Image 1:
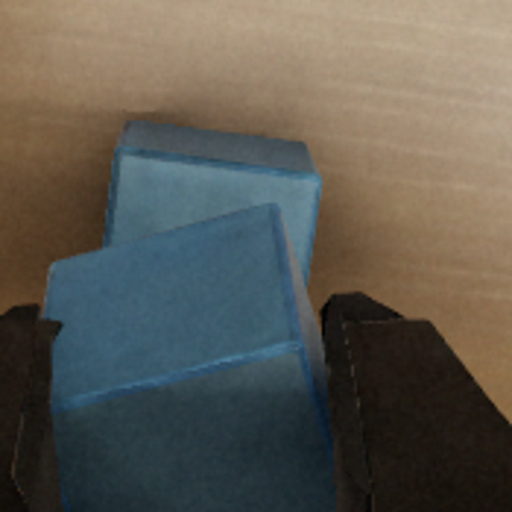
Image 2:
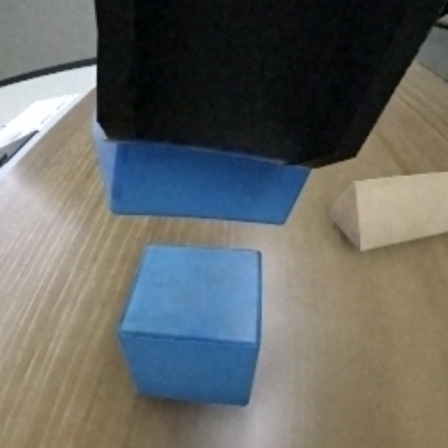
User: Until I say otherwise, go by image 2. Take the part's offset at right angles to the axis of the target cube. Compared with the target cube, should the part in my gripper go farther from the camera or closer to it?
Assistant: It should go farther from the camera.

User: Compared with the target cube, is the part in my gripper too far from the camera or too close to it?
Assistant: It's too close to the camera.

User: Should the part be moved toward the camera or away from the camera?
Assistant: away from the camera

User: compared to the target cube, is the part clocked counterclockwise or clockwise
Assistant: counterclockwise

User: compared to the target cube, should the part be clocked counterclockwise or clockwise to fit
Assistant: clockwise

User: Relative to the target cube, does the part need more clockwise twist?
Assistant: Yes.

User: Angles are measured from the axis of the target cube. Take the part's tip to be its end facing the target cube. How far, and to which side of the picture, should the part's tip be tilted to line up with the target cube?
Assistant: 19° to the right

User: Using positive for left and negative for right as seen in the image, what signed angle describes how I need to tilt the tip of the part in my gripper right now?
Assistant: -19°
